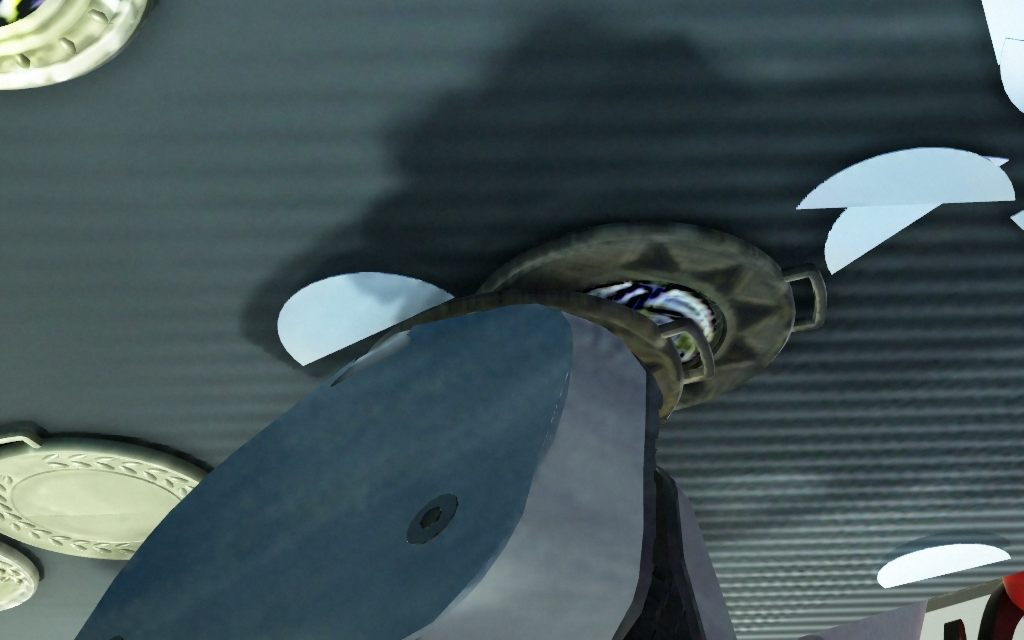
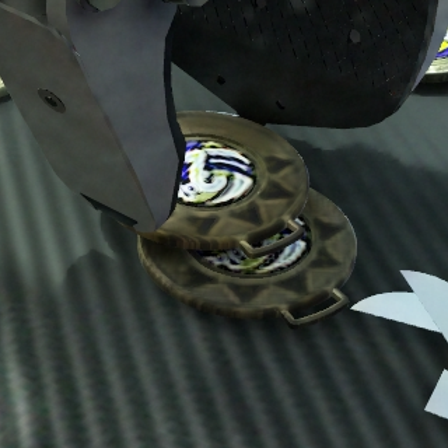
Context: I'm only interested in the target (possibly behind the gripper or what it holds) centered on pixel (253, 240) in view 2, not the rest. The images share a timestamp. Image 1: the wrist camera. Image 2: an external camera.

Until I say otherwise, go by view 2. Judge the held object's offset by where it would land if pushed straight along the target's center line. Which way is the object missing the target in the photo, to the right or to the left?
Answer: It's missing it to the left.
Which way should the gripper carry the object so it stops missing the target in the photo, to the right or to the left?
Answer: It should carry it to the right.
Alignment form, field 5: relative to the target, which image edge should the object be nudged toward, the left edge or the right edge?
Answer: Right edge
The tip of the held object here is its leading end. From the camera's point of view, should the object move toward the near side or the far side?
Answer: Toward the near side.
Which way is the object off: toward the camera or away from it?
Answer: Away from the camera, 10.7 mm.
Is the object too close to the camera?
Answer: No.
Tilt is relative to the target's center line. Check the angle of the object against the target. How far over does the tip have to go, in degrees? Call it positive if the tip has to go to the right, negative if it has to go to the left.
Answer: +2°
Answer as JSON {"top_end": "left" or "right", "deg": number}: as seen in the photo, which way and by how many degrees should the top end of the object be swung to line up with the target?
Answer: {"top_end": "left", "deg": 2}
